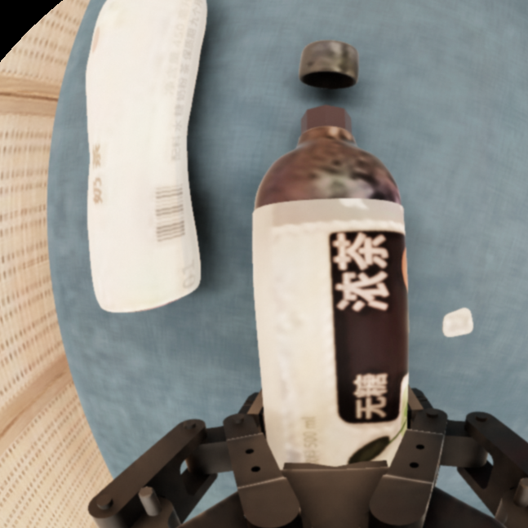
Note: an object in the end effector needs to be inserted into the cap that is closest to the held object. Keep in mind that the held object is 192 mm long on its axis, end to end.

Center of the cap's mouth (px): (328, 80)
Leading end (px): (325, 118)
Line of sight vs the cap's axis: 68.1°
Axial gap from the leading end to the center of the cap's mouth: 20.8 mm
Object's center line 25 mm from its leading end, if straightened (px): (322, 167)
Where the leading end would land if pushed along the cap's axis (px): (329, 80)

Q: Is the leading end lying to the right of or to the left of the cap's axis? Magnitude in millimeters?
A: 0.6 mm right

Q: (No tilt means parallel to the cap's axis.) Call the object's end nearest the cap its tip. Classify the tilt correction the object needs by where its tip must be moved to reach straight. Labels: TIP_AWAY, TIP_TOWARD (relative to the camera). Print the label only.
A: TIP_TOWARD

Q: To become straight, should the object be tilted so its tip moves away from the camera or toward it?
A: It should be tilted so its tip moves toward the camera.

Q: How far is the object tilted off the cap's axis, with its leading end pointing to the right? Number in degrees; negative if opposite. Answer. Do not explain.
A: -4.7
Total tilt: 19.7°
